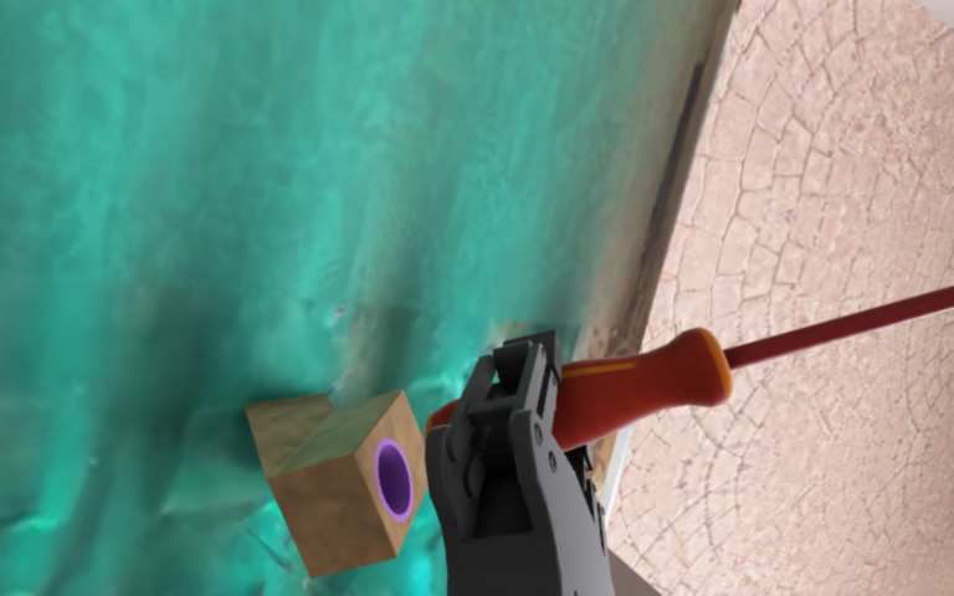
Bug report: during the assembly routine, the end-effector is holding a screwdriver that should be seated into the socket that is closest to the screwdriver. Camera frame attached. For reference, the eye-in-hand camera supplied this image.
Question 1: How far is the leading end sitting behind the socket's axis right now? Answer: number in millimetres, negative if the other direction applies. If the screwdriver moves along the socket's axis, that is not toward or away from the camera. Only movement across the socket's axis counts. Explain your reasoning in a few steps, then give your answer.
Leading end at (428, 444), socket at (394, 478)
Gap along the axis ≈ 22.8 mm
Pushed straight in, it lands at (370, 460)
Its miss has a component of 20.3 px toward the viewer
Scale that way ≈ 1.21 px/mm
Offset = 20.3 / 1.21 = 16.8 mm
So: -16.8

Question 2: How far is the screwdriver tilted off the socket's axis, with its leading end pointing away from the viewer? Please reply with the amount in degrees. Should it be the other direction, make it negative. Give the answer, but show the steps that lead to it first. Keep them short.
If it were straight, the screwdriver would be seen about 69° from end-on
It's seen about 71° from end-on
Its back end leans 71 - 69 = 2° away from the viewer, so its leading end points toward the viewer
So: -2
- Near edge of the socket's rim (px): (379, 483)
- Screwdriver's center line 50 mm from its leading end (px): (568, 404)
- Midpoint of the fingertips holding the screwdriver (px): (548, 388)
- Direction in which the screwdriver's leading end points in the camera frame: [-0.93, 0.31, 0.18]
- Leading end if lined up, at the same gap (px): (450, 463)
